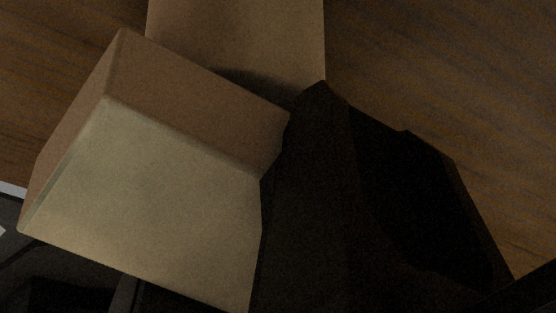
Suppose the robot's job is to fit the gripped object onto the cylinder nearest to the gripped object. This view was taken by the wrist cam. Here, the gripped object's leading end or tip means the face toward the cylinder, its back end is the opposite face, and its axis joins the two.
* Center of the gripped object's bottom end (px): (256, 182)
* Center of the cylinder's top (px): (231, 128)
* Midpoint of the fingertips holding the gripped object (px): (265, 206)
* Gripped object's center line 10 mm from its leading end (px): (254, 233)
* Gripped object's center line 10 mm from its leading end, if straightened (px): (254, 241)
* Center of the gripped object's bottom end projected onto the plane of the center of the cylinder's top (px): (257, 142)

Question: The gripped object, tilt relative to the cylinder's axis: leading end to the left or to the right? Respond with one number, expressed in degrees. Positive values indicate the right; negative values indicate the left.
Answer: 1

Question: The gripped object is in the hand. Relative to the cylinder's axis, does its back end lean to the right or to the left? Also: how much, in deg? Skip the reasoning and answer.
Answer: 1° left

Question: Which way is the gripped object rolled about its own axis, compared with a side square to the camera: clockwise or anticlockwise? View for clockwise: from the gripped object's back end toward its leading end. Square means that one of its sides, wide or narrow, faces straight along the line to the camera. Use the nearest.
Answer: Clockwise

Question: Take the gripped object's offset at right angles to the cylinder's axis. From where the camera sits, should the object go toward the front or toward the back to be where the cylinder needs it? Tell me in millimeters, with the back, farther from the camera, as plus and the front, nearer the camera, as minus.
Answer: -3.9 mm

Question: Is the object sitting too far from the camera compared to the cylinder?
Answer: Yes

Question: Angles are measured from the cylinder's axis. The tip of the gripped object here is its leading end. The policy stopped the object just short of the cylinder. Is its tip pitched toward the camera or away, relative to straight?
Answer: Its tip is pitched away from the camera.

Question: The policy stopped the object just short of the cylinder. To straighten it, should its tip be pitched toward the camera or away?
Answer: Its tip should be pitched toward the camera.
